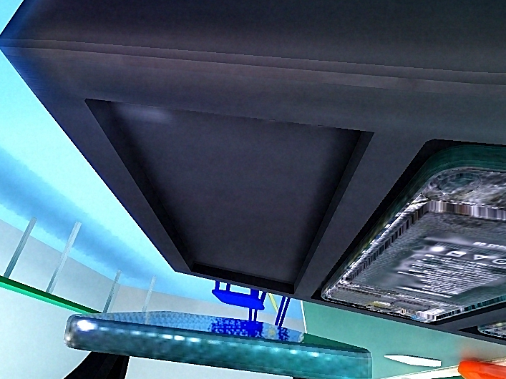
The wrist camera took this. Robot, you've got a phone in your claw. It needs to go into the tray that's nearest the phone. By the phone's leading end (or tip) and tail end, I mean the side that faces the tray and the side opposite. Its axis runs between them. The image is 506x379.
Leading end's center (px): (214, 320)
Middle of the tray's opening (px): (233, 237)
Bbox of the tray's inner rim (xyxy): [84, 98, 382, 293]
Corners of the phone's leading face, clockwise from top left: (55, 314), (165, 310), (263, 321), (386, 353)
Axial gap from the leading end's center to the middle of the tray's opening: 46.8 mm
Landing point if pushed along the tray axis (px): (234, 235)
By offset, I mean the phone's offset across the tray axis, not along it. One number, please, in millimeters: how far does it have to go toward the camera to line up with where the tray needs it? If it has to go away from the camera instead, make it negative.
-3.7 mm
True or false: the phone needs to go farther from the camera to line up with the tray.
True
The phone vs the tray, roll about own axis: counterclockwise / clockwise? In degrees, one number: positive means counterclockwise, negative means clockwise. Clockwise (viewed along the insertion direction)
-9
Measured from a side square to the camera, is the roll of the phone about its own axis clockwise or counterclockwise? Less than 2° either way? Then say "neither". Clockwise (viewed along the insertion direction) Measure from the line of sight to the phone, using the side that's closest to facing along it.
neither
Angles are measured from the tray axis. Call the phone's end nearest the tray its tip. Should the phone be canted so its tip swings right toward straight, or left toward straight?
Right
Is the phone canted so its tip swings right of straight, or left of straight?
Left
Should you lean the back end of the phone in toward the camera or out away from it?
toward
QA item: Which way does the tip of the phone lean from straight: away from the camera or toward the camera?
The tip leans 9° toward the camera.
